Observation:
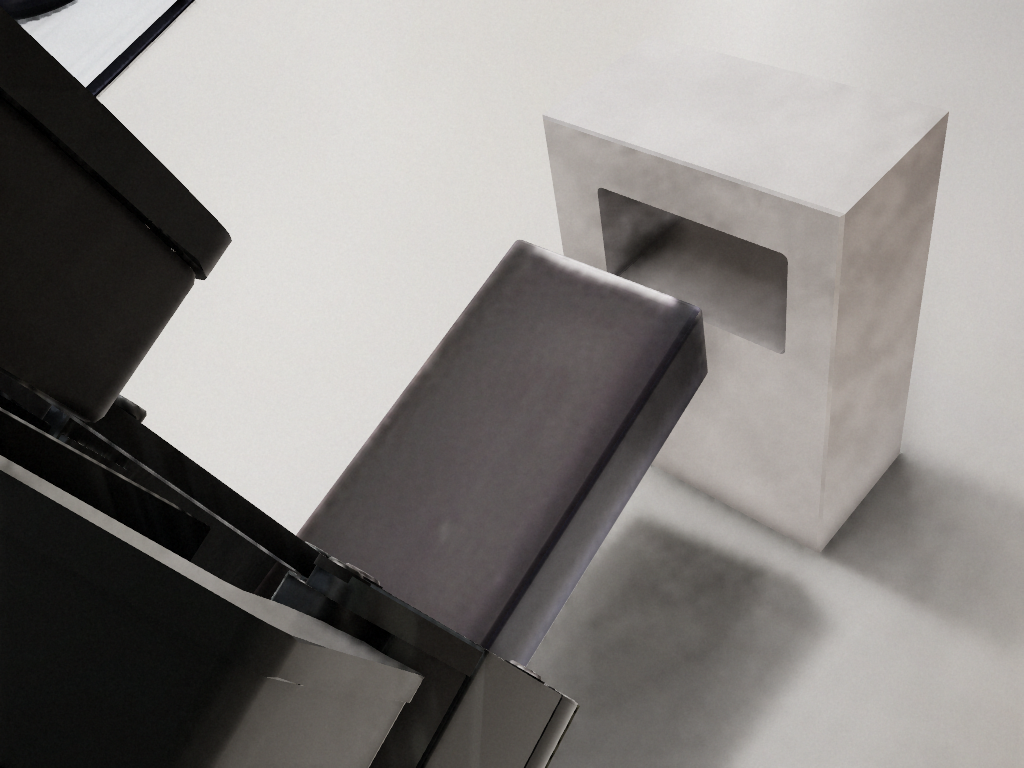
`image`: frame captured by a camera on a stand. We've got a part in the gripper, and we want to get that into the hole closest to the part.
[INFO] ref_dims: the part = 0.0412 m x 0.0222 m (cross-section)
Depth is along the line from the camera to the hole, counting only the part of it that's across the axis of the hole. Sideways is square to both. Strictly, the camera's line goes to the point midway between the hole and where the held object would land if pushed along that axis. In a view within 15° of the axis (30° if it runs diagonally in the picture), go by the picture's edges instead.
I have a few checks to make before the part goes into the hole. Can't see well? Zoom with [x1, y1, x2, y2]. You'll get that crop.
[370, 130, 990, 750]
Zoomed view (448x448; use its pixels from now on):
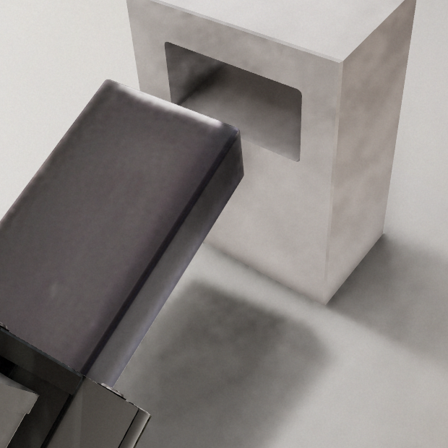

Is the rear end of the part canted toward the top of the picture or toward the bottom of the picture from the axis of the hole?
down

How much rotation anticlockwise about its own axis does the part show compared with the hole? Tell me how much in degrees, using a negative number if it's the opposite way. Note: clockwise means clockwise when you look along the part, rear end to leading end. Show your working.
Across its leading end, its midline runs from (113, 100) to (244, 152)
Matched to the hole, that would run from (115, 105) to (243, 147)
So it's rolled about 6° clockwise
=> -6

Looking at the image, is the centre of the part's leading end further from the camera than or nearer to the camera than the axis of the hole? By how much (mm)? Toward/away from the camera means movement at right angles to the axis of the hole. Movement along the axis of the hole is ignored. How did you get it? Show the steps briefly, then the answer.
Leading end at (176, 125), hole at (230, 100)
Gap along the axis ≈ 12.1 mm
Pushed straight in, it lands at (203, 101)
Its miss has a component of 20.7 px further from the camera
Scale that way ≈ 2.26 px/mm
Offset = 20.7 / 2.26 = 9.2 mm
=> 9.2 mm further

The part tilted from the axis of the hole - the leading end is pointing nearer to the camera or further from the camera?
nearer

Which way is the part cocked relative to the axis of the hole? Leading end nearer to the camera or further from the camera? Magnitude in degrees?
6° nearer

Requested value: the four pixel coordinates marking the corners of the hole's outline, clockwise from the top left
(163, 40), (302, 90), (299, 163), (172, 108)

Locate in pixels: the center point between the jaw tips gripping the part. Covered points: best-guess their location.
(6, 393)

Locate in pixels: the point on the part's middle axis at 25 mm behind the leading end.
(127, 196)

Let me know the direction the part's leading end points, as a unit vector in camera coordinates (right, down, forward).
[0.54, -0.76, 0.36]

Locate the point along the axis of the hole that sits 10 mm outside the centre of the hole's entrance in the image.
(208, 121)

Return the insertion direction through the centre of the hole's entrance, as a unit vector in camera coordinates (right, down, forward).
[0.67, -0.59, 0.46]

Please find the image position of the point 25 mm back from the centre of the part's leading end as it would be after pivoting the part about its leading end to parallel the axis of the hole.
(115, 179)
